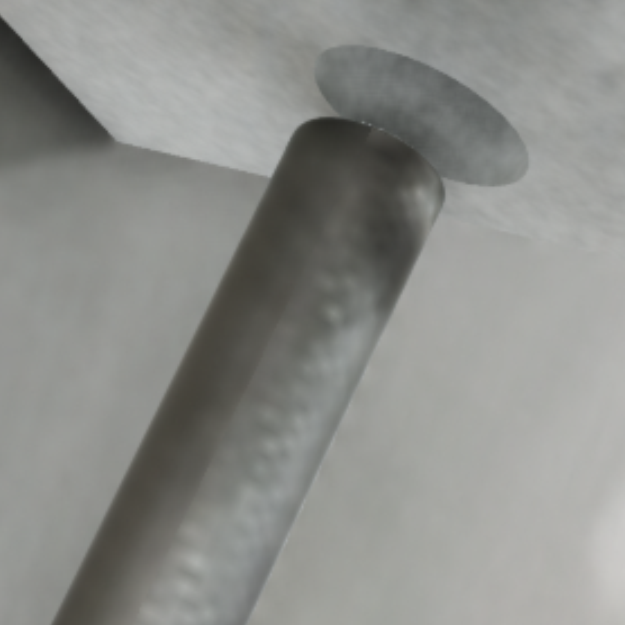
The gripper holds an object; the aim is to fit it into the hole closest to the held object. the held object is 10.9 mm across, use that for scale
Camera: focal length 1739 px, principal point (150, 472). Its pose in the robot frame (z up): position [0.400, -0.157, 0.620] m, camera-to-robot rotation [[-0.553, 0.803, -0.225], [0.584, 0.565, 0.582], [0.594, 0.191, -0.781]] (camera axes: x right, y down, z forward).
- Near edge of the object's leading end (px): (389, 126)
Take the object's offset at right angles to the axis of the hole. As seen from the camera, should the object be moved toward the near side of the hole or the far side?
near
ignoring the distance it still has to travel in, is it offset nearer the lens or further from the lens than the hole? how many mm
further from the lens, 2.3 mm
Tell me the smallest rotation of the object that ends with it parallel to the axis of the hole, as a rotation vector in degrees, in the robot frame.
[-1, 5, 0]
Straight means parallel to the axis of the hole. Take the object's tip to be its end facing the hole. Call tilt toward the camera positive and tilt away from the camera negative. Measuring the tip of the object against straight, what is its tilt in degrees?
-4°
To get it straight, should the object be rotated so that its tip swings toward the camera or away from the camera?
Toward the camera
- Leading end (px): (372, 159)
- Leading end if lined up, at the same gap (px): (397, 158)
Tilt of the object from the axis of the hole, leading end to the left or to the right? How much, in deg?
3 degrees left
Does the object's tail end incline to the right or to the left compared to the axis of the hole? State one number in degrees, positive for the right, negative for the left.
3
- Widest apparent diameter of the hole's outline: 239 px
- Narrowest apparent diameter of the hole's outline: 97 px
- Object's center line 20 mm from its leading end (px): (244, 425)
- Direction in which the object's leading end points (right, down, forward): [0.43, -0.88, 0.22]
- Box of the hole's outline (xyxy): [314, 45, 528, 186]
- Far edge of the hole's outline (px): (397, 157)
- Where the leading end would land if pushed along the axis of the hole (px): (394, 120)
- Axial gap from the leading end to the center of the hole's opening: 3.1 mm
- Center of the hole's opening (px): (419, 118)
